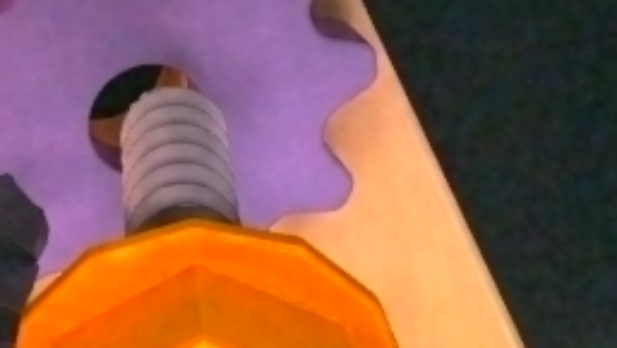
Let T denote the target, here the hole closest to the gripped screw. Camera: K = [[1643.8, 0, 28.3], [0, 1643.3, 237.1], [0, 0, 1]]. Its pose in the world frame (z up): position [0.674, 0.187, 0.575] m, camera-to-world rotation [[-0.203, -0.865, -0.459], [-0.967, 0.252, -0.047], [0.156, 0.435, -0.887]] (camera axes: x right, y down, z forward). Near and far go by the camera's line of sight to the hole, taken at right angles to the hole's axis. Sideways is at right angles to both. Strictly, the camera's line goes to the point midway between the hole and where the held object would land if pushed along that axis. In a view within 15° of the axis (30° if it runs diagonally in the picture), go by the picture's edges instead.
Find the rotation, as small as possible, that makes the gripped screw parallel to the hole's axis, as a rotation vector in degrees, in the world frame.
[12, 4, 0]

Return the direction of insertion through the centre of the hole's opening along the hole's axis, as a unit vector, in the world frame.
[0.00, 0.00, -1.00]

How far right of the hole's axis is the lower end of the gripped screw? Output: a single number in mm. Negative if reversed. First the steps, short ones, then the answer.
Leading end at (173, 128), hole at (147, 121)
Gap along the axis ≈ 4.4 mm
Pushed straight in, it lands at (164, 113)
Its miss has a component of 18.1 px right
Scale that way ≈ 8.98 px/mm
Offset = 18.1 / 8.98 = 2.0 mm
Final answer: 2.0

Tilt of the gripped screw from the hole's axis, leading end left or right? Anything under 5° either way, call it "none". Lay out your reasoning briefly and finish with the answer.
Leading end at (173, 128)
30 mm back along its center line: (188, 281)
If it were straight, that would be at (248, 248)
The difference has a component of 68.3 px left
At about 10.71 px/mm, that's 68.3 / 10.71 = 6.4 mm
Its tail end leans asin(6.4 / 30) = 12° that way, so its leading end points right
Final answer: Right
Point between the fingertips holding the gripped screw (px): (216, 293)
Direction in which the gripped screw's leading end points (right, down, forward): [0.03, -0.54, 0.84]
